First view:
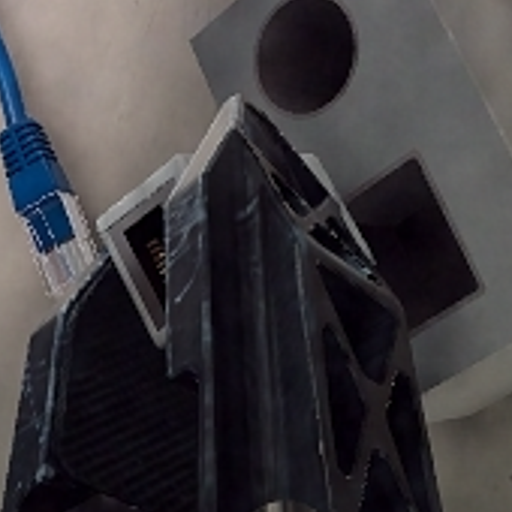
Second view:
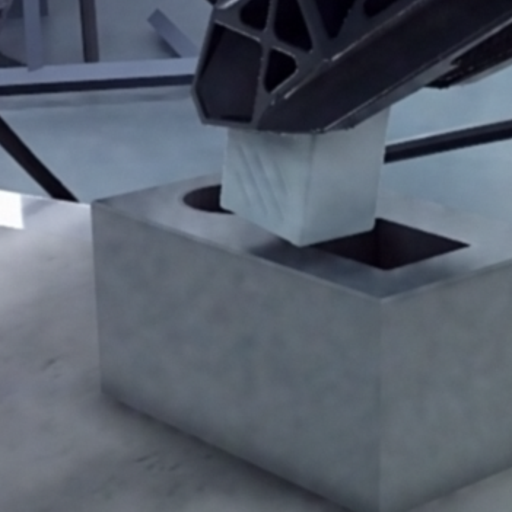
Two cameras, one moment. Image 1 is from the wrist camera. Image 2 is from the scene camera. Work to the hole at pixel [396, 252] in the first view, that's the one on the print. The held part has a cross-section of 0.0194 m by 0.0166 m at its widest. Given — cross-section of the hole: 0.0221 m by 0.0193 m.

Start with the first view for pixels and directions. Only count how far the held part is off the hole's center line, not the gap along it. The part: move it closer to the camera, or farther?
Closer

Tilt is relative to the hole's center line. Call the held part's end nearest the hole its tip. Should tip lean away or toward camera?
toward

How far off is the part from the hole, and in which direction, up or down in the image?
1.8 mm up

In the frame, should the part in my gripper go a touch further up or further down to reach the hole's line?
down

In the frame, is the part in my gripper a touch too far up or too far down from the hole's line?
up

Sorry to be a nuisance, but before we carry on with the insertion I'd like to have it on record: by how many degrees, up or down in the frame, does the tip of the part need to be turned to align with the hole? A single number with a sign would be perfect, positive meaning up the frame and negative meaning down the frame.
-5°

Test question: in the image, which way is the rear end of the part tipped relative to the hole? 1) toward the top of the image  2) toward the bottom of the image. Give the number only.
2

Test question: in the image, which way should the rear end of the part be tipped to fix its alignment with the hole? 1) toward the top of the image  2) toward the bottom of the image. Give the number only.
1
